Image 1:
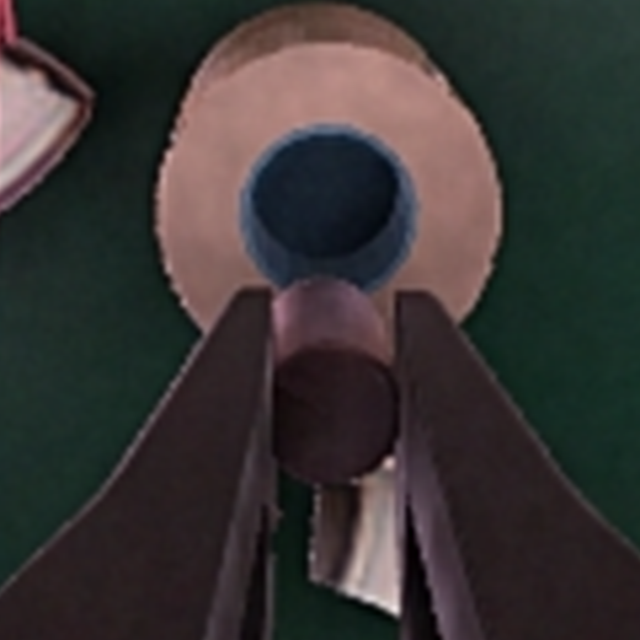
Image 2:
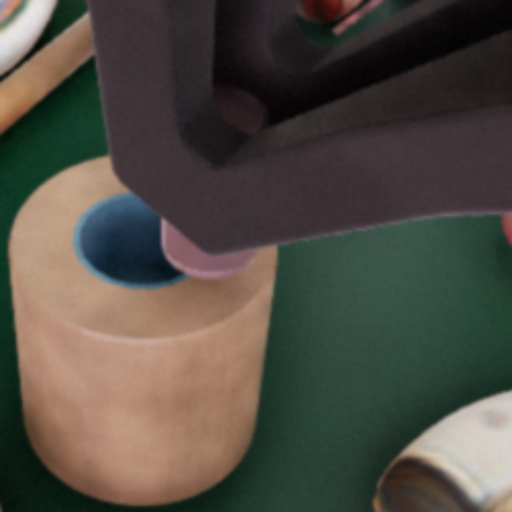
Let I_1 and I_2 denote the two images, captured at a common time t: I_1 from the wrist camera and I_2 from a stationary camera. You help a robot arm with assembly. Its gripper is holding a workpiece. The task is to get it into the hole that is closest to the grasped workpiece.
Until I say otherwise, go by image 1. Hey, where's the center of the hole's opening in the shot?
(328, 213)
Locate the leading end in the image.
(322, 335)
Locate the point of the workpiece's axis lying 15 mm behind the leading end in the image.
(329, 398)
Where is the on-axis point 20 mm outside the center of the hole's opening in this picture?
(339, 282)
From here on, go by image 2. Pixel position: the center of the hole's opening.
(142, 238)
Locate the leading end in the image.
(210, 248)
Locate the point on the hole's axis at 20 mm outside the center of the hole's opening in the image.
(144, 103)
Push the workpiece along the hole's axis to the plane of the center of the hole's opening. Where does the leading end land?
(208, 276)
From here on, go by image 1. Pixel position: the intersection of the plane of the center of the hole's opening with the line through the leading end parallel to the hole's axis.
(320, 318)
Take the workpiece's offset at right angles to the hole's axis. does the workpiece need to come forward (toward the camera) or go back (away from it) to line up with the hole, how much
forward, 9.4 mm
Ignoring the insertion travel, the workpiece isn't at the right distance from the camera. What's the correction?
Bring it closer to the camera.
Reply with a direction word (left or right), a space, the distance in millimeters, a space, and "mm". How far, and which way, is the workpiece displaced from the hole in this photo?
left 1.9 mm
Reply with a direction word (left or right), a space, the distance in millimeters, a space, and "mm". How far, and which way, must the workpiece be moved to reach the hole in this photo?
right 1.9 mm
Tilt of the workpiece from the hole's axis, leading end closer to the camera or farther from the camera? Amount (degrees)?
farther, 2°
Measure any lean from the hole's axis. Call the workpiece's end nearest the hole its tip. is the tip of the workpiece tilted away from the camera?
yes
